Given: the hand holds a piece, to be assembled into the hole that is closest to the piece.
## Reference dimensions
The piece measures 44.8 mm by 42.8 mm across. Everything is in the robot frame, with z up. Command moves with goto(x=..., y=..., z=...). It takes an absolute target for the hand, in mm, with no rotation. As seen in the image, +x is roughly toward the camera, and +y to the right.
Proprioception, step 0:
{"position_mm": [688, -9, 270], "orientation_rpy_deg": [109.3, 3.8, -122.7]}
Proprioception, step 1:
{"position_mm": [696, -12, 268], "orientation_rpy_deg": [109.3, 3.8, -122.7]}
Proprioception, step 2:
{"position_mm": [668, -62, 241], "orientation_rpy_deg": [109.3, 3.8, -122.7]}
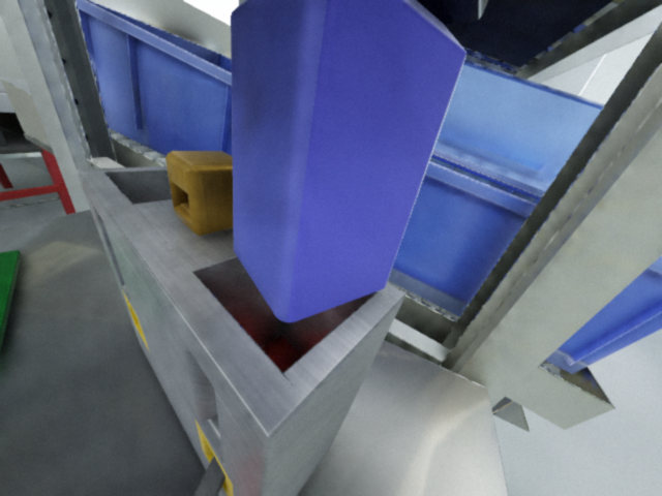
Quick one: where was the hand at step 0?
[688, -9, 270]
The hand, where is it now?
[668, -62, 241]
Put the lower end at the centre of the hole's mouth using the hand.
goto(x=675, y=-67, z=237)
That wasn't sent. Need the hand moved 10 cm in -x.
goto(x=568, y=-62, z=241)
